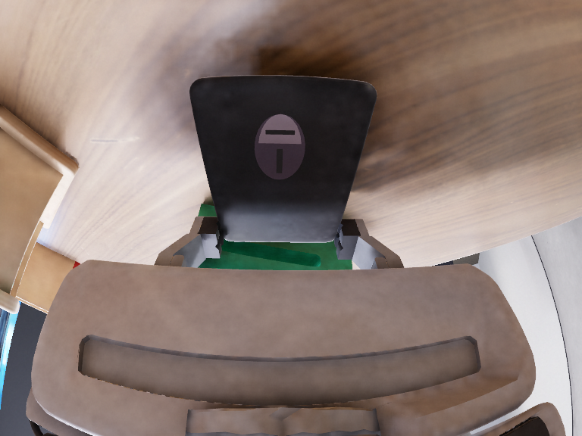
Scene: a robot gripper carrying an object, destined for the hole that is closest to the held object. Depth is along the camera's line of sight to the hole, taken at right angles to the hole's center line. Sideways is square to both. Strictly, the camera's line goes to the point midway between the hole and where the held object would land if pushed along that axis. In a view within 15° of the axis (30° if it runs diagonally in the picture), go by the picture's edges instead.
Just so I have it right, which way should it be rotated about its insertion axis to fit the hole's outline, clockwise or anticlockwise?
Clockwise
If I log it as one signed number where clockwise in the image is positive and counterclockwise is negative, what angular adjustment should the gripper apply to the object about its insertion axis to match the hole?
3°
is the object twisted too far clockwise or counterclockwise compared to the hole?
counterclockwise
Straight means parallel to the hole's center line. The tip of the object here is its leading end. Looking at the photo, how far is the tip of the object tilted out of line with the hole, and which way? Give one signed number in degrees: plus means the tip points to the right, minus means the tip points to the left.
15°
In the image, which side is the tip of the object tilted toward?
Right
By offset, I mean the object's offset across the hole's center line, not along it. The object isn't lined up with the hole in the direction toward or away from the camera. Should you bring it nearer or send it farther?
Farther
